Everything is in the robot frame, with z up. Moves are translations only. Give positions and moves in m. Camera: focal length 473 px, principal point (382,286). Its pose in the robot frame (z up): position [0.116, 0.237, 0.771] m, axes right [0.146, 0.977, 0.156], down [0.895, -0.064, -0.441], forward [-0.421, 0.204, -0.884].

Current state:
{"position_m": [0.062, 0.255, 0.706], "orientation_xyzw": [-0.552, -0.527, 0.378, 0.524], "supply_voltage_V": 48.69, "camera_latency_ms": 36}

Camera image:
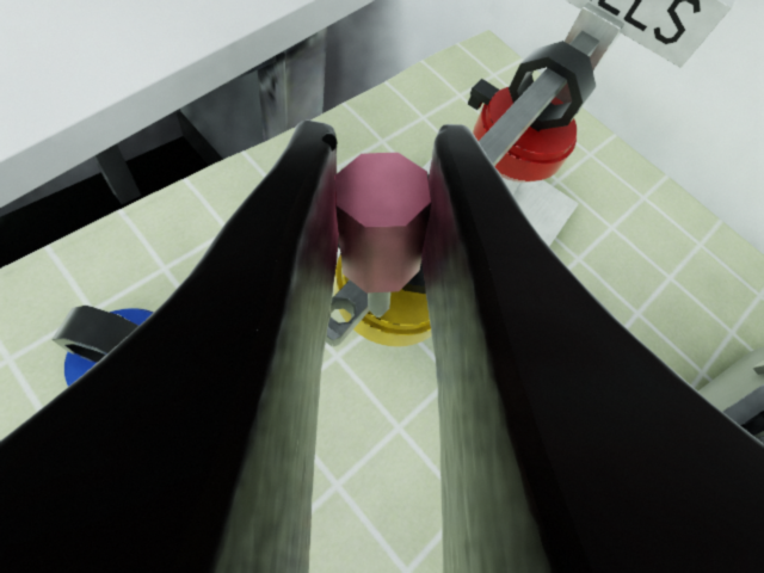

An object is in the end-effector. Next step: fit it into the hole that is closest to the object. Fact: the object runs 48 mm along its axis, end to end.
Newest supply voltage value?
48.69 V

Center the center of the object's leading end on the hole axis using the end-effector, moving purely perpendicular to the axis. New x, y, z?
[0.056, 0.248, 0.706]

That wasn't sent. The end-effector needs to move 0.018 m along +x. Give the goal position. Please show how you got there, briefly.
Now at [0.062, 0.255, 0.706]
Move by [0.018, 0.000, 0.000]
x: 0.062 + 0.018 = 0.080
y: 0.255 + 0.000 = 0.255
z: 0.706 + 0.000 = 0.706
So: [0.080, 0.255, 0.706]
